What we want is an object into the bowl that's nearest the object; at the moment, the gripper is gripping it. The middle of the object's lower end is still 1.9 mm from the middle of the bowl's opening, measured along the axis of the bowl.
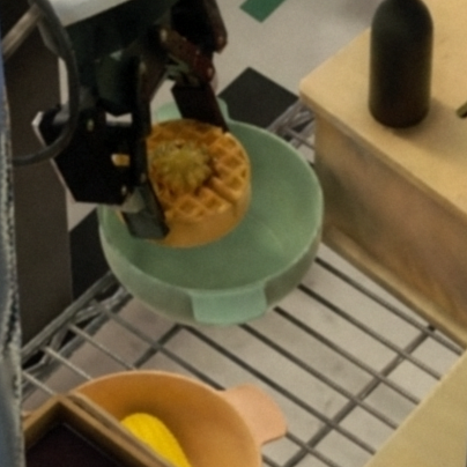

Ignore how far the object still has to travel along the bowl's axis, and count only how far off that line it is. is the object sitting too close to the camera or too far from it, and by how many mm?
too far from the camera, 4.8 mm

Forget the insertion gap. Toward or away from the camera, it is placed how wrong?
Too far away from the camera

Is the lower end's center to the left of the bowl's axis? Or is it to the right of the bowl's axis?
left

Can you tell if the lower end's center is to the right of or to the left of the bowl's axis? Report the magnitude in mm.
15.0 mm left
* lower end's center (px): (181,196)
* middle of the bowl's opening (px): (210,205)
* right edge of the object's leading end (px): (250,196)
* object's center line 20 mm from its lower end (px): (181,171)
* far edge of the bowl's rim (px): (209,122)
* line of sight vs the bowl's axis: 40°
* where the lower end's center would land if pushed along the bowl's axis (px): (181,198)
